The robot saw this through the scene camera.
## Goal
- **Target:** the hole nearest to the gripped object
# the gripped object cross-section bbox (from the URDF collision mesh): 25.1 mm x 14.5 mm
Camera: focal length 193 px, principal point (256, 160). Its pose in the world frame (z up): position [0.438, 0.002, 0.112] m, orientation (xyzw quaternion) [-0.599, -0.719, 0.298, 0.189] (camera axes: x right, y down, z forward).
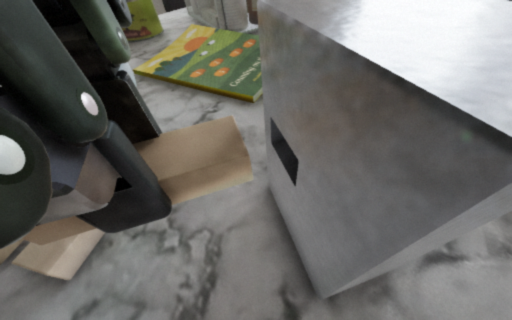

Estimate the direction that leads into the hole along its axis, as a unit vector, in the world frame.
[-0.50, 0.87, 0.00]
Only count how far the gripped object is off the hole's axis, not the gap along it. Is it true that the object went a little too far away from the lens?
Yes
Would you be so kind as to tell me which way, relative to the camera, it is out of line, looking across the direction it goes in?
Away from the camera
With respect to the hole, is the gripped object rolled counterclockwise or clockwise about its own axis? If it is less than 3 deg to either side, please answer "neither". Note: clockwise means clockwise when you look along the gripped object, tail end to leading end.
neither
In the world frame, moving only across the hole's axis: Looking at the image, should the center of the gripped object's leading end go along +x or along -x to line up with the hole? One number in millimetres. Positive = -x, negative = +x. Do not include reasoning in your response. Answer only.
-5.3
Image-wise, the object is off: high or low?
High
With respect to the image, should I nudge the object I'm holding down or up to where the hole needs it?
down
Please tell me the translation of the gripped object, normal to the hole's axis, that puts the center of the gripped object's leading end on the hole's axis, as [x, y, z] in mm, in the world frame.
[5.3, 3.1, -2.2]
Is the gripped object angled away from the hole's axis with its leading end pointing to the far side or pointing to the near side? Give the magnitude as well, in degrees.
0 deg
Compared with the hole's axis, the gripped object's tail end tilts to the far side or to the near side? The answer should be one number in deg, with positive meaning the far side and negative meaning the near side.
0
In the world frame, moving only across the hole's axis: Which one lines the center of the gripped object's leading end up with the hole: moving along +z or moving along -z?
-z
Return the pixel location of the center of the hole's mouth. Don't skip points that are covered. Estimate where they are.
(282, 150)
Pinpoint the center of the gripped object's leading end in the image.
(243, 146)
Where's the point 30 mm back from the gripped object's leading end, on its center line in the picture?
(167, 167)
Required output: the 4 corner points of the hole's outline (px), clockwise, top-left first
(270, 115), (298, 160), (295, 187), (271, 143)
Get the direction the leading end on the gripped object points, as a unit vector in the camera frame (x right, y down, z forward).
[0.95, -0.28, 0.13]
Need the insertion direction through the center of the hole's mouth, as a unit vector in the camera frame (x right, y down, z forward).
[0.95, -0.28, 0.14]
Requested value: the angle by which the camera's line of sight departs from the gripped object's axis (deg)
85 deg
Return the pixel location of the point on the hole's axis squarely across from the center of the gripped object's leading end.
(248, 160)
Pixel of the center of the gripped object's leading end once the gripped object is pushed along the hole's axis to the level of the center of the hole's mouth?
(276, 136)
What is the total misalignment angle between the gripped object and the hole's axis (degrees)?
0 deg
